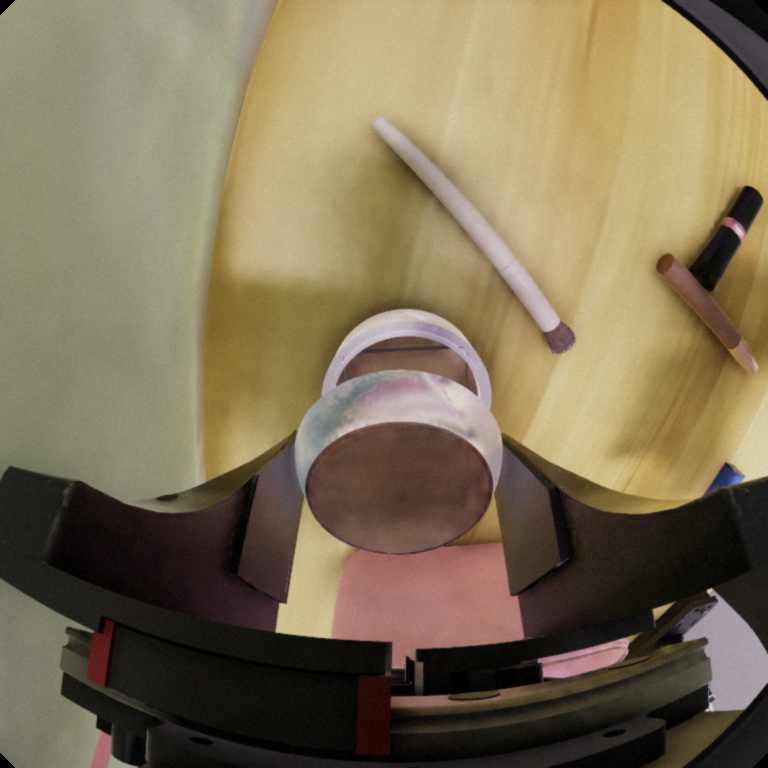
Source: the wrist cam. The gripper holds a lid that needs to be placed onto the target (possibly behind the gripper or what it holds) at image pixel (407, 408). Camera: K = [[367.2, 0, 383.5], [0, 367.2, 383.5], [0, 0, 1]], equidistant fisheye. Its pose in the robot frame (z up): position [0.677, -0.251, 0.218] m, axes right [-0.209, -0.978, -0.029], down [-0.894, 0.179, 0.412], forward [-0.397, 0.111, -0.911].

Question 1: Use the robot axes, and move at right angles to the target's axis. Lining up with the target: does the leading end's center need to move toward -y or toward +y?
-y
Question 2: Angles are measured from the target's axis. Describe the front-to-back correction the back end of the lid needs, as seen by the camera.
Leaning toward the camera
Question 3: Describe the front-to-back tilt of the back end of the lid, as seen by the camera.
Leaning away from the camera
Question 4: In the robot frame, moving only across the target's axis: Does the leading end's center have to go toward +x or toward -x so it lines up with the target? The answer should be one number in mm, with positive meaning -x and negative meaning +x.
-4.2
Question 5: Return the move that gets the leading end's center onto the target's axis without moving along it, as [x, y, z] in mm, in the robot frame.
[4.2, -4.8, 0.0]
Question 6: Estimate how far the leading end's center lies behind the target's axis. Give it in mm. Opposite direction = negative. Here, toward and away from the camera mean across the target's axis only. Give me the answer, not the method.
+4.9
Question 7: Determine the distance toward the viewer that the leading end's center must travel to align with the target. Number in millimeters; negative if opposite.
+4.9
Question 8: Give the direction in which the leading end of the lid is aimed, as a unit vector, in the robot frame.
[0.06, -0.01, -1.00]
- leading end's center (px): (398, 465)
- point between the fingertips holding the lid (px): (398, 431)
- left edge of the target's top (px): (328, 411)
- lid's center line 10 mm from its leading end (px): (399, 484)
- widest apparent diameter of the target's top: 157 px
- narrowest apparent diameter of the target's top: 138 px
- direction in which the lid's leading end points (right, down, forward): [0.02, -0.47, 0.88]
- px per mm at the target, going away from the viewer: 2.0
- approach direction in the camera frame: [0.03, -0.41, 0.91]
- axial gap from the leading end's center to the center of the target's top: 34.1 mm
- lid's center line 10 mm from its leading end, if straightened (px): (398, 483)
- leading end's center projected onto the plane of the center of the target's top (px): (398, 418)
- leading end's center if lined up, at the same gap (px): (409, 454)
